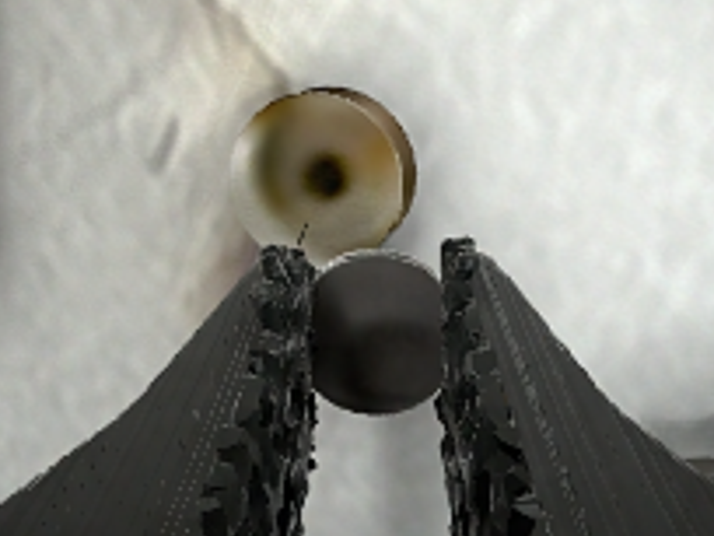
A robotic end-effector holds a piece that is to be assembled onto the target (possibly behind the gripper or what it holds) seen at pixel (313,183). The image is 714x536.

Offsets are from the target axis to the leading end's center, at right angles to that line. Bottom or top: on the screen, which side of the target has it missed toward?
bottom

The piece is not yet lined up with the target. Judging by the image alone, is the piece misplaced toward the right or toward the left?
Toward the right

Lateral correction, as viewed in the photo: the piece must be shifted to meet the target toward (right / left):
Left

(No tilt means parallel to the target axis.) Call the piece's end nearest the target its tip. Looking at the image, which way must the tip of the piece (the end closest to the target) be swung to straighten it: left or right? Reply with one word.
right

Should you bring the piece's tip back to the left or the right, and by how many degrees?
The right, 14°

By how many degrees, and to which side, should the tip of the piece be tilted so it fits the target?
14° to the right
